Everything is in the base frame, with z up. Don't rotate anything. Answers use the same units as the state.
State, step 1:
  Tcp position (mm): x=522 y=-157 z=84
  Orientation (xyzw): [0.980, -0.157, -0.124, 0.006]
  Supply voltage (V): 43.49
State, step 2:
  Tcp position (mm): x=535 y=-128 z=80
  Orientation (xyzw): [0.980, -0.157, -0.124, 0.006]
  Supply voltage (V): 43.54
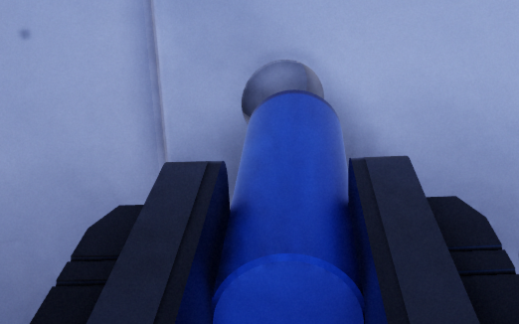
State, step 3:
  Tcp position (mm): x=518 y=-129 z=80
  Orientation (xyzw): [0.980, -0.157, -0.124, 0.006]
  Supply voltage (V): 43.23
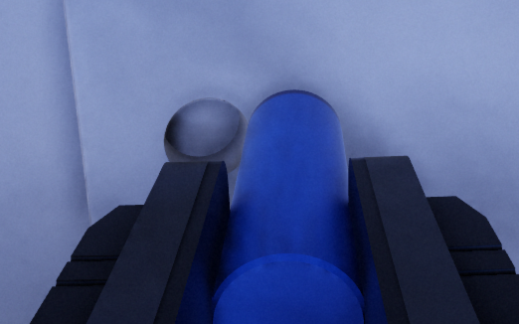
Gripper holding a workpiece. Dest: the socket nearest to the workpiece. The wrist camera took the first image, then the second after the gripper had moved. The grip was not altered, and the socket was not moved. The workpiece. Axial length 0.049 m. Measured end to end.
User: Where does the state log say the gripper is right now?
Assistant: x=518 y=-129 z=80
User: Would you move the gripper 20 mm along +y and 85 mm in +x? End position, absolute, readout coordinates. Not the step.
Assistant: x=603 y=-109 z=80
